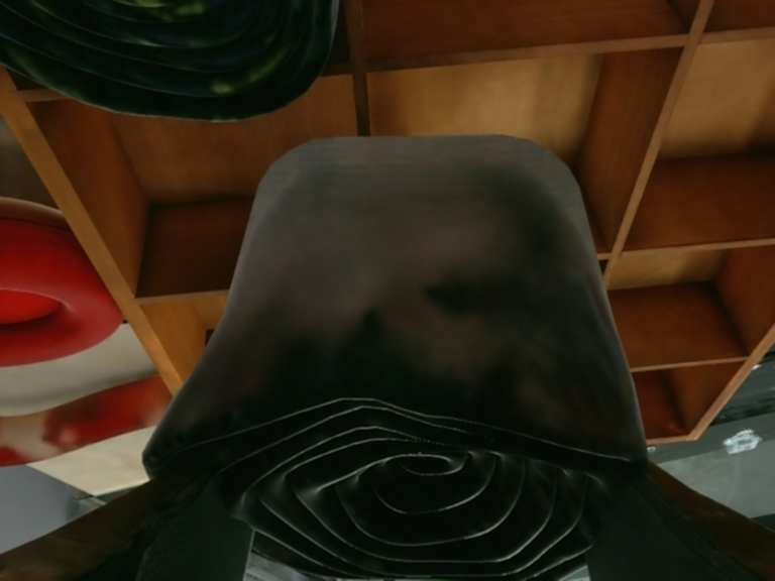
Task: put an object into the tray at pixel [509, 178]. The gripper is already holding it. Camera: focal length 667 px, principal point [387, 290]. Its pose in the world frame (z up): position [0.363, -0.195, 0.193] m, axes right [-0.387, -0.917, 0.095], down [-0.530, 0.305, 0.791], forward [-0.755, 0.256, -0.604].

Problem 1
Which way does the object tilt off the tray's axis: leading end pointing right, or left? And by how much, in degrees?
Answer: Right, 6°
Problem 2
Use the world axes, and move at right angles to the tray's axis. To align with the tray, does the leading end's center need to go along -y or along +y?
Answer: -y
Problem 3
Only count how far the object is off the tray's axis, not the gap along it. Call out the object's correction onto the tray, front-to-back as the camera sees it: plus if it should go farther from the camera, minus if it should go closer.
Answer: +11 mm
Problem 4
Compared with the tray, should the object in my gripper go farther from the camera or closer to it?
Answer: It should go farther from the camera.
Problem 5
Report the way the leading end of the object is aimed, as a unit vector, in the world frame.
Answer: [-0.13, -0.08, -0.99]
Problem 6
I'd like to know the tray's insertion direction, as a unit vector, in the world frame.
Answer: [0.00, 0.00, -1.00]
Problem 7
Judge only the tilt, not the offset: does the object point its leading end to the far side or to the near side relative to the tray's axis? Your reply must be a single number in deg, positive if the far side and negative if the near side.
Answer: 7
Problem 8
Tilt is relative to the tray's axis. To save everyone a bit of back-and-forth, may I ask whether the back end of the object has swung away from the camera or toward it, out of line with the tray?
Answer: Toward
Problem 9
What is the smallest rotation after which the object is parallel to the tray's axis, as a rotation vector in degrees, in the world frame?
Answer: [5, -7, 0]
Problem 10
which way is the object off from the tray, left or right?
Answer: left
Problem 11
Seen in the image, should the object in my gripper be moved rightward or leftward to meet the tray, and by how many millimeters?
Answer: Rightward, 31 mm
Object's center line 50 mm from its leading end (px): [413, 432]
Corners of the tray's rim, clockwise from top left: [365, 72], [686, 43], [611, 253], [380, 276]
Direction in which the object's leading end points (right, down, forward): [0.03, -0.74, 0.67]
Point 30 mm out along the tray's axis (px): [531, 254]
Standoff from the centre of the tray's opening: 33 mm
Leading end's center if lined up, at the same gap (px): [534, 263]
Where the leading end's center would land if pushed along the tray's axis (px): [401, 177]
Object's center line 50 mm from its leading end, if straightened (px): [442, 441]
